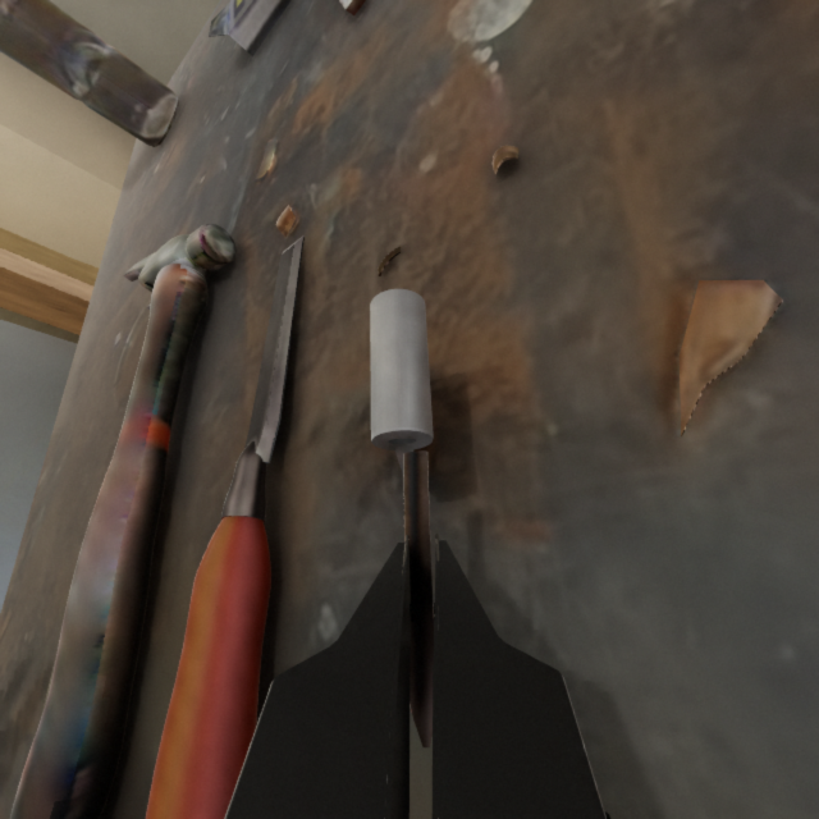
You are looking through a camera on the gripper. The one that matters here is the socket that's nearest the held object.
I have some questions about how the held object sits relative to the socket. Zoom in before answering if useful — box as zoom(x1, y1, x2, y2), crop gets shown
zoom(270, 390, 540, 660)
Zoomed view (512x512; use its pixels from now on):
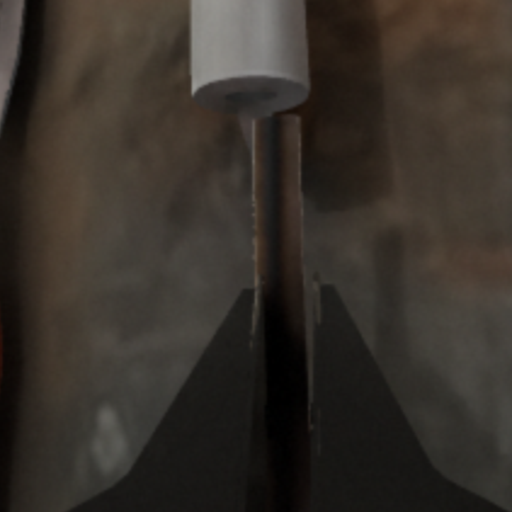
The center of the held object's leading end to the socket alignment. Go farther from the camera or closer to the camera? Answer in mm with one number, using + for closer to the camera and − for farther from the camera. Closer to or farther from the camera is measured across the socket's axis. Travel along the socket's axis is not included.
-5.6
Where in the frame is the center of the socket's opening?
[250, 96]
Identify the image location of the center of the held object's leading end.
[275, 117]
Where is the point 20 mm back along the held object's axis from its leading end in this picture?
[284, 331]
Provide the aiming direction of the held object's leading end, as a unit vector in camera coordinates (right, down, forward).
[-0.03, -0.93, 0.37]
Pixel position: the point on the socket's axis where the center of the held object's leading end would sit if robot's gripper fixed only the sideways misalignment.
[252, 135]
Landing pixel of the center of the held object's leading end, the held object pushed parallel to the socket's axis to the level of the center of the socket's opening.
[273, 76]
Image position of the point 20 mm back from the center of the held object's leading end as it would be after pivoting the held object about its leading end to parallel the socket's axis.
[285, 330]
